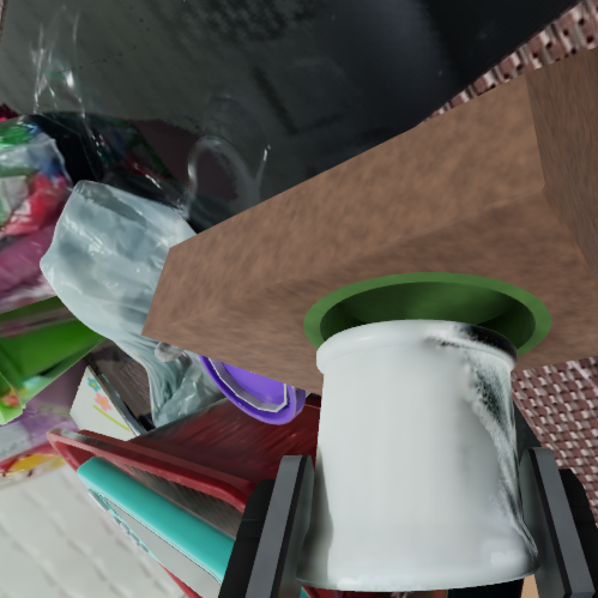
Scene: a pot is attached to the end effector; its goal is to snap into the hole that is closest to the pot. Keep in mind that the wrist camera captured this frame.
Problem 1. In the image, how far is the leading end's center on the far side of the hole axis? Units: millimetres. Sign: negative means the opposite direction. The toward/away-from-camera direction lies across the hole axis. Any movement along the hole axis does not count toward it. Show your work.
Leading end at (417, 353), hole at (428, 335)
Gap along the axis ≈ 2.7 mm
Pushed straight in, it lands at (417, 346)
Its miss has a component of 11.0 px farther from the camera
Scale that way ≈ 1.2 px/mm
Offset = 11.0 / 1.2 = 9.2 mm
Answer: 9.2
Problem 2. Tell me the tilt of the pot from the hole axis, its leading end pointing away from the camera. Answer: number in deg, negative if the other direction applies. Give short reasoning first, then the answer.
If it were straight, the pot would be seen about 69° from end-on
It's seen about 73° from end-on
Its back end leans 73 - 69 = 4° farther from the camera, so its leading end points closer to the camera
Answer: -4
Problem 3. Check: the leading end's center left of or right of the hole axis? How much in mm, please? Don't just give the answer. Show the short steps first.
Leading end at (417, 353), hole at (428, 335)
Gap along the axis ≈ 2.7 mm
Pushed straight in, it lands at (417, 346)
Its miss has a component of 10.3 px left
Scale that way ≈ 3.07 px/mm
Offset = 10.3 / 3.07 = 3.4 mm
Answer: 3.4 mm left
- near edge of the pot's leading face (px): (416, 317)
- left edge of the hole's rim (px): (321, 336)
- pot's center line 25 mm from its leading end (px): (417, 432)
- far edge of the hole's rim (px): (427, 370)
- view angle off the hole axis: 66 degrees
